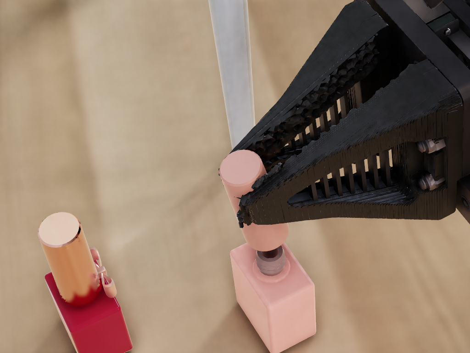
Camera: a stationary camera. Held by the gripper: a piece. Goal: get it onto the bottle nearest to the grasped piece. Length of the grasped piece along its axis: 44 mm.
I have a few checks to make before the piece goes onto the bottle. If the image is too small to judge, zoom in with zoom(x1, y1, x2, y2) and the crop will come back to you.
zoom(200, 170, 320, 290)
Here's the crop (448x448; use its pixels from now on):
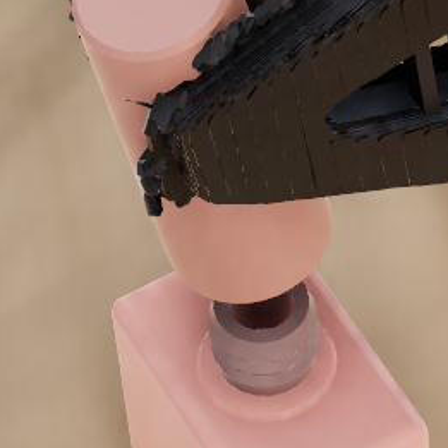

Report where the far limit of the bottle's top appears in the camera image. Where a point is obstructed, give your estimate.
[257, 262]

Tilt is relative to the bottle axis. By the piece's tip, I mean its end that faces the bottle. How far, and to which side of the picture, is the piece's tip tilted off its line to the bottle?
9° to the right

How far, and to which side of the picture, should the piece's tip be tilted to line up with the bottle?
9° to the left

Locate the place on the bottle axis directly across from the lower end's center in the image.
[255, 244]

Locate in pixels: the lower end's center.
[248, 229]

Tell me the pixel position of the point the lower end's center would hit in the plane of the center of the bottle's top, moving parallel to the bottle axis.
[254, 288]

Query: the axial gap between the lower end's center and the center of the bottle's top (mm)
10.4 mm

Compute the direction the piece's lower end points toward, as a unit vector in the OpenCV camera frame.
[0.23, 0.55, 0.80]

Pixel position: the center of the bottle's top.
[261, 302]

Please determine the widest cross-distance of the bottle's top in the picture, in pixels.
99 px

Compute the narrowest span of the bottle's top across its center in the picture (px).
81 px

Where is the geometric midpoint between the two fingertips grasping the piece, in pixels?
[124, 98]

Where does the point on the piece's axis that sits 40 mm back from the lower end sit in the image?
[159, 11]

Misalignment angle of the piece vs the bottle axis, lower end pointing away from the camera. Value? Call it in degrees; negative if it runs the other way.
4

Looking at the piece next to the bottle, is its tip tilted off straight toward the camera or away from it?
Its tip is tilted off away from the camera.

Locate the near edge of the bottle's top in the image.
[265, 344]

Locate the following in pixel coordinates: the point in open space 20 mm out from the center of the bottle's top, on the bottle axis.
[250, 188]

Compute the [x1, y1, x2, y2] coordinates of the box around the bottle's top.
[211, 262, 310, 344]

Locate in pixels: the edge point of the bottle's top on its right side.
[311, 298]

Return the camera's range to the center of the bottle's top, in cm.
40.0 cm
